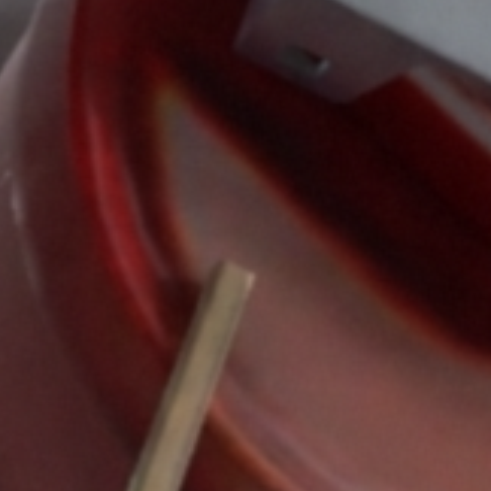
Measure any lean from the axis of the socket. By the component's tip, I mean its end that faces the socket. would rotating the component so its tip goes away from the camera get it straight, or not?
no

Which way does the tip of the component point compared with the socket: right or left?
Right

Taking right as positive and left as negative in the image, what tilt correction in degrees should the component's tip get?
-1.5°

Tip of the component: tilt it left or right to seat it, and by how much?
Left by 1.5°

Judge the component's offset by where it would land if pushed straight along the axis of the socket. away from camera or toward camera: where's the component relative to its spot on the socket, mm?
away from camera, 1.8 mm

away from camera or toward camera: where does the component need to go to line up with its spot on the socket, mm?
toward camera, 1.8 mm

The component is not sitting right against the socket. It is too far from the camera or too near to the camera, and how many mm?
Too far from the camera, by 1.8 mm.
